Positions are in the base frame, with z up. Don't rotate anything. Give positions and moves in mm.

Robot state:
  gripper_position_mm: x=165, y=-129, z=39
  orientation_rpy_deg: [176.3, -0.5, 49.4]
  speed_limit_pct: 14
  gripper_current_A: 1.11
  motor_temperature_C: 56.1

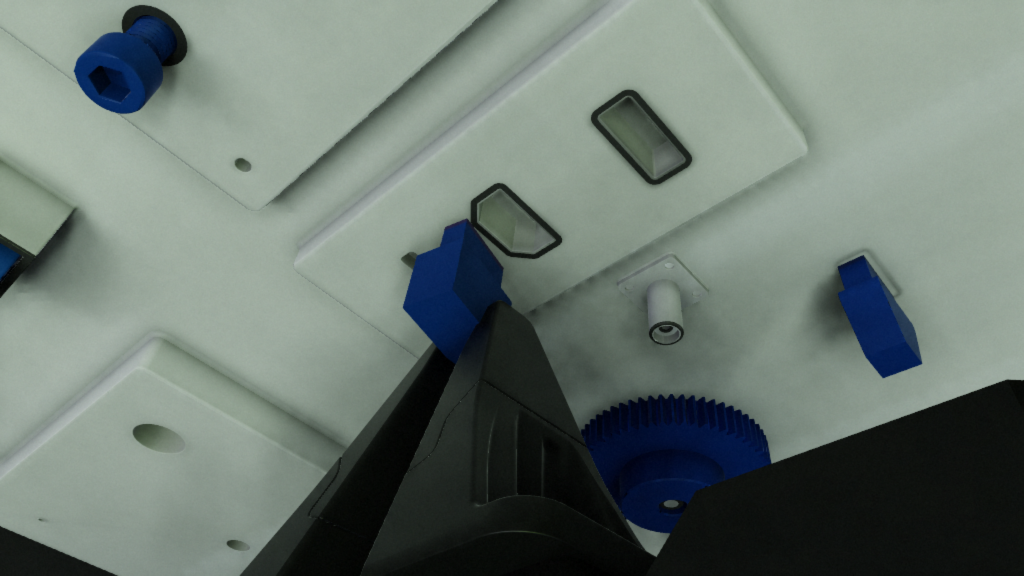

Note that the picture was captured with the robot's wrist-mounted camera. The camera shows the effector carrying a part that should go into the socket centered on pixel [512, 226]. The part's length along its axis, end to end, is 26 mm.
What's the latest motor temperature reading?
56.1 C
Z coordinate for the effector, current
39 mm
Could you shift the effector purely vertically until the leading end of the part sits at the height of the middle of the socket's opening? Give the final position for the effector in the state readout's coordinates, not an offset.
x=165, y=-129, z=33
